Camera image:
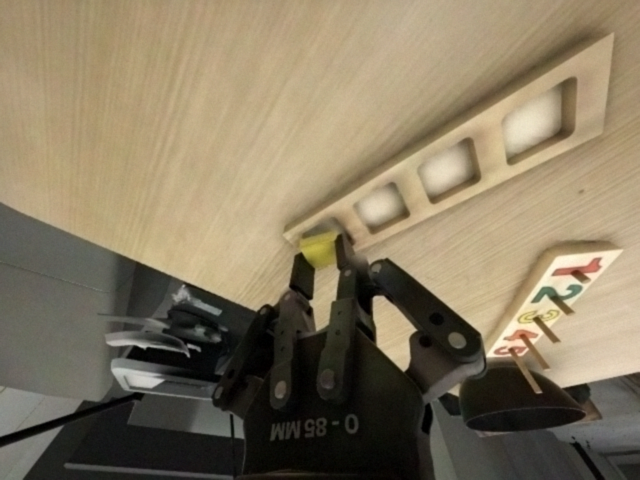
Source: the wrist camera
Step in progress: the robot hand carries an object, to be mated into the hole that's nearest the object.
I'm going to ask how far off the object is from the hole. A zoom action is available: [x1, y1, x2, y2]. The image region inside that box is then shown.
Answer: [270, 180, 370, 280]
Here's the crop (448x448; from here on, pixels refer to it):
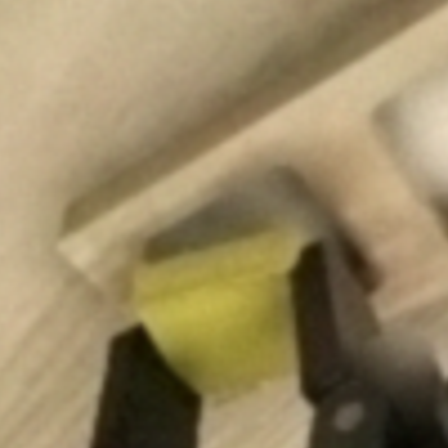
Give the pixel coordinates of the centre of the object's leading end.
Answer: (238, 295)
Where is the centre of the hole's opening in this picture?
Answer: (260, 268)
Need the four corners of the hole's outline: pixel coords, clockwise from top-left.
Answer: (132, 248), (287, 157), (385, 287), (238, 361)
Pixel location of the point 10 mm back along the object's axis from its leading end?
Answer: (242, 334)
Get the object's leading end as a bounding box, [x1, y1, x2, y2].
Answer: [133, 220, 336, 360]
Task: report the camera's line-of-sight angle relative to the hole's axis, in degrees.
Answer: 37
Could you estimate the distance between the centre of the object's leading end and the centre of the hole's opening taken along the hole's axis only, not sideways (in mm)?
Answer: 5.6
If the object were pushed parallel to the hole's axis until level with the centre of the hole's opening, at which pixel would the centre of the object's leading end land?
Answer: (238, 277)
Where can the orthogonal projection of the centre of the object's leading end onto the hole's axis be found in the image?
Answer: (261, 286)
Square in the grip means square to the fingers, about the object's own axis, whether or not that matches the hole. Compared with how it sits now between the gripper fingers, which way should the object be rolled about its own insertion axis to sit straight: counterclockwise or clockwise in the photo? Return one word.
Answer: counterclockwise
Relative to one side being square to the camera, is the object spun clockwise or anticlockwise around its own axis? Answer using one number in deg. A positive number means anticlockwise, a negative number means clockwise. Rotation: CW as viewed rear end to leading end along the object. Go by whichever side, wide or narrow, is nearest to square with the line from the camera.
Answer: 14
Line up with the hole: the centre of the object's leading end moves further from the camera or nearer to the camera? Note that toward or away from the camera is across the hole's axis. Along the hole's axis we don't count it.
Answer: Nearer
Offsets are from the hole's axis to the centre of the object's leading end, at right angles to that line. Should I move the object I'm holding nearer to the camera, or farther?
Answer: I should move it nearer.
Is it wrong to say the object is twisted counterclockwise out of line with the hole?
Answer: Yes
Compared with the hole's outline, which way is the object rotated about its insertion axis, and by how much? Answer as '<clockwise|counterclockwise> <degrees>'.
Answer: clockwise 17
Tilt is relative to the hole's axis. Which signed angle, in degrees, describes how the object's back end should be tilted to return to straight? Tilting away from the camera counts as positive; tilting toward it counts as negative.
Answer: -8°
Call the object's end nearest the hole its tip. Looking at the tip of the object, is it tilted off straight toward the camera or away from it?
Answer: Toward
